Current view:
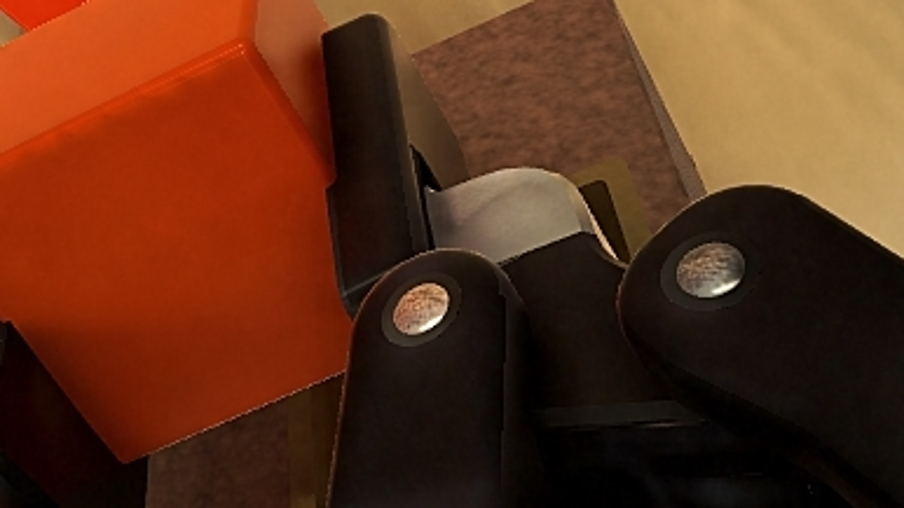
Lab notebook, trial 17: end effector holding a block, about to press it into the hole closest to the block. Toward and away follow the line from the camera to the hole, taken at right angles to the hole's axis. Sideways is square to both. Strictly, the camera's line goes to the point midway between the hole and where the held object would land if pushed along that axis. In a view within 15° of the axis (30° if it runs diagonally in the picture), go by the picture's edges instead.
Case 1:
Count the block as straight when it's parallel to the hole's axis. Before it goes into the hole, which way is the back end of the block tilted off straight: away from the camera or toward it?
The back end is tilted 9° away from the camera.
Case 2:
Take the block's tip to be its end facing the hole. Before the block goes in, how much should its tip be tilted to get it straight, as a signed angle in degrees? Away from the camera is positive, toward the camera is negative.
+9°
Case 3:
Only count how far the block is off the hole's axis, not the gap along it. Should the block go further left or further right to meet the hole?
right
